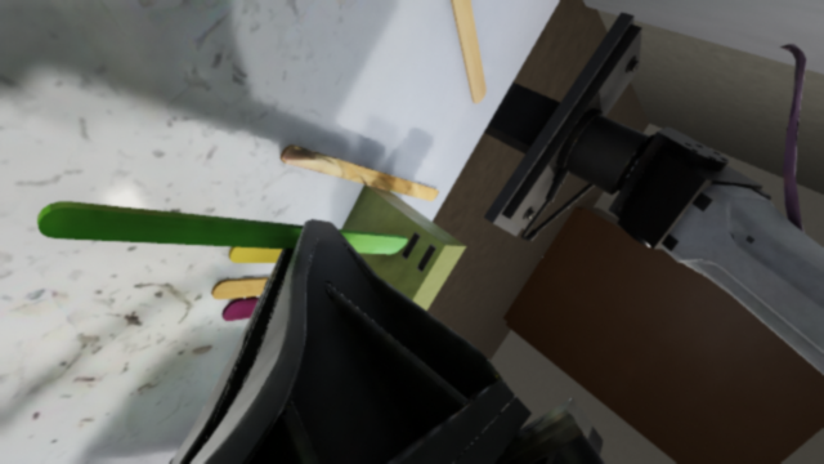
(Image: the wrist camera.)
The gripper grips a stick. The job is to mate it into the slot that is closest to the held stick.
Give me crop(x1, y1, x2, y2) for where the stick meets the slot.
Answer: crop(340, 200, 470, 330)
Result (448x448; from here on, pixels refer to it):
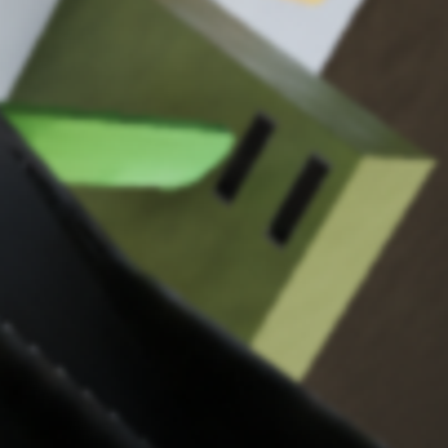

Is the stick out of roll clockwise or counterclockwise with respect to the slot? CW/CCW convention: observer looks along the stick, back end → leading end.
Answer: Clockwise

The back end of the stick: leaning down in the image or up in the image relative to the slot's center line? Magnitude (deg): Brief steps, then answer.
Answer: Leading end at (214, 157)
30 mm back along its center line: (86, 147)
If it were straight, that would be at (81, 151)
The difference has a component of 3.8 px up in the image
At about 8.02 px/mm, that's 3.8 / 8.02 = 0.5 mm
Its back end leans asin(0.5 / 30) = 1° that way, so its leading end points down in the image
Final answer: Up, 1 deg

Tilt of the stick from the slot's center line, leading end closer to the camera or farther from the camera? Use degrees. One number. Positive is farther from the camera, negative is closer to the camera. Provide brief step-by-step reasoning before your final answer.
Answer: Leading end at (214, 157)
30 mm back along its center line: (86, 147)
If it were straight, that would be at (81, 151)
The difference has a component of 4.1 px closer to the camera
At about 6.24 px/mm, that's 4.1 / 6.24 = 0.7 mm
Its back end leans asin(0.7 / 30) = 1° that way, so its leading end points farther from the camera
Final answer: +1

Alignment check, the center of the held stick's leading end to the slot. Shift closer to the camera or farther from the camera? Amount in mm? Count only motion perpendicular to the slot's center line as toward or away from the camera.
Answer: Closer, 0.7 mm

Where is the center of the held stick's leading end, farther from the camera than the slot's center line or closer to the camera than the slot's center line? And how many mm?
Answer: Farther, 0.7 mm
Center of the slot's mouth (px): (244, 158)
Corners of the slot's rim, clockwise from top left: (257, 113), (275, 126), (230, 203), (214, 189)
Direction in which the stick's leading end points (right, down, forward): [0.51, 0.07, 0.86]
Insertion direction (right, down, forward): [0.53, 0.06, 0.84]
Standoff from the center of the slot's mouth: 6.8 mm
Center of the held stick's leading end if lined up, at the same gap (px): (219, 157)
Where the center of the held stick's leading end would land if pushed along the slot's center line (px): (240, 158)
